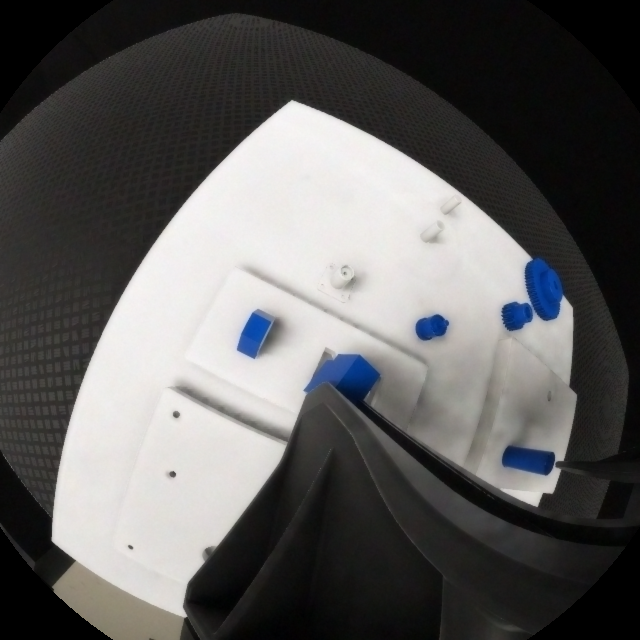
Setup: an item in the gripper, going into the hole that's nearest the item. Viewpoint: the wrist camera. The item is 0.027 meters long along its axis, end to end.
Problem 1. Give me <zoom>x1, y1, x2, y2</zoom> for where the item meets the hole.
<zoom>260, 340, 370, 450</zoom>
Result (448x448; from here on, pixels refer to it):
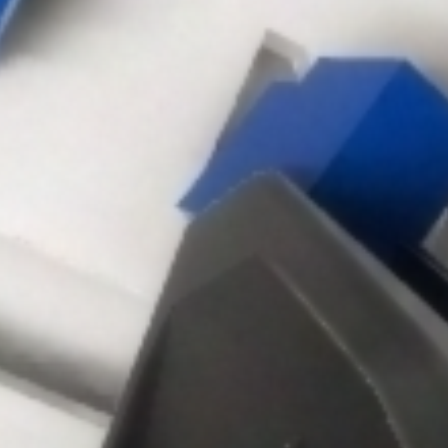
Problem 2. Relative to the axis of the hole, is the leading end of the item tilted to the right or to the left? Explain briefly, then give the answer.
Leading end at (253, 166)
20 mm back along its center line: (343, 189)
If it were straight, that would be at (311, 171)
The difference has a component of 33.2 px to the right
At about 10.77 px/mm, that's 33.2 / 10.77 = 3.1 mm
Its tail end leans asin(3.1 / 20) = 9° that way, so its leading end points to the left
Answer: Left
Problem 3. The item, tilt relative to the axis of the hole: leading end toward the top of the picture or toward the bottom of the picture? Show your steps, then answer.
Leading end at (253, 166)
20 mm back along its center line: (343, 189)
If it were straight, that would be at (311, 171)
The difference has a component of 18.9 px toward the bottom of the picture
At about 11.25 px/mm, that's 18.9 / 11.25 = 1.7 mm
Its tail end leans asin(1.7 / 20) = 5° that way, so its leading end points toward the top of the picture
Answer: Up
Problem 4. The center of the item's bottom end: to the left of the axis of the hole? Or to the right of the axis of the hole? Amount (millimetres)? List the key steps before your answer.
Leading end at (253, 166), hole at (274, 120)
Gap along the axis ≈ 9.3 mm
Pushed straight in, it lands at (232, 165)
Its miss has a component of 41.6 px to the left
Scale that way ≈ 8.46 px/mm
Offset = 41.6 / 8.46 = 4.9 mm
Answer: 4.9 mm left
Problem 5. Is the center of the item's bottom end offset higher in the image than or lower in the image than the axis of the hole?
Lower
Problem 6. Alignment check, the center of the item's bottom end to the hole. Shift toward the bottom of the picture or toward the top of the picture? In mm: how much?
5.2 mm up
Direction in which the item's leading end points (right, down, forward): [-0.39, 0.11, 0.91]
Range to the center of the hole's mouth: 12.4 cm
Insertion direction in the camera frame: [-0.24, 0.20, 0.95]
